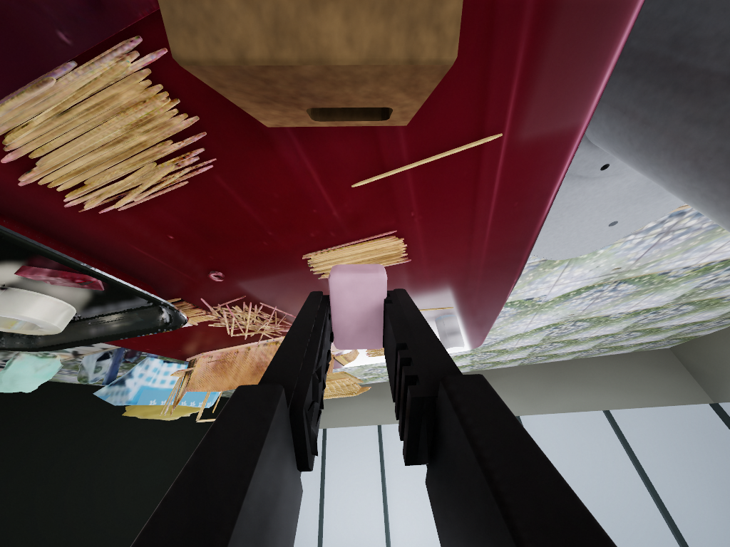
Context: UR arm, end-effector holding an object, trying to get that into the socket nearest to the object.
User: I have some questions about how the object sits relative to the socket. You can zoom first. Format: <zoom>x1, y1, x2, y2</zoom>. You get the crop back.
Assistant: <zoom>240, 30, 600, 390</zoom>
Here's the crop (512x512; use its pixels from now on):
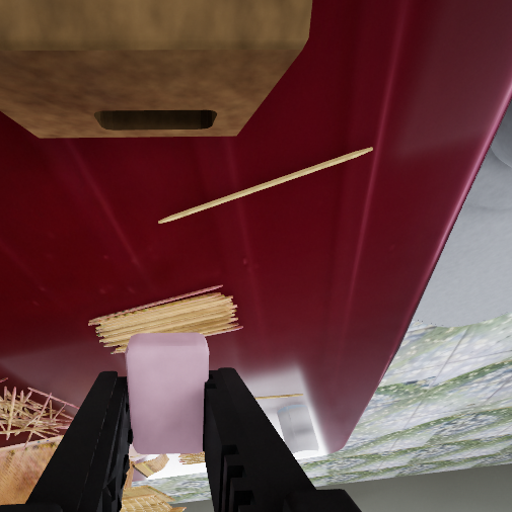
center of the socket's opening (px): (156, 120)
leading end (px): (166, 337)
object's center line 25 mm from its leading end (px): (169, 441)
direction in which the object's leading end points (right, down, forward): [-0.01, -0.93, -0.38]
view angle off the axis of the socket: 75°
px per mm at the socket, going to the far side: 2.2
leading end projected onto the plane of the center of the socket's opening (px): (160, 129)

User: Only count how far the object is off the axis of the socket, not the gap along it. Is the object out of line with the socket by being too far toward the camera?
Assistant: No

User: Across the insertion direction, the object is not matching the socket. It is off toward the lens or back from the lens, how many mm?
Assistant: Back from the lens, 4.4 mm.

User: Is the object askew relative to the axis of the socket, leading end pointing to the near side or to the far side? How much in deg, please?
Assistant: near side, 1°

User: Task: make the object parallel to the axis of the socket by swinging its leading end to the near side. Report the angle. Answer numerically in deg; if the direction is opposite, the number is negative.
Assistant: -1

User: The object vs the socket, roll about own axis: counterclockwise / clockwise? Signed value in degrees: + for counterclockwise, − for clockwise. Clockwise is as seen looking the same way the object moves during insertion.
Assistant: 1

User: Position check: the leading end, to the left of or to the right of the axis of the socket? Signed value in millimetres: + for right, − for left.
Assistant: 0.6
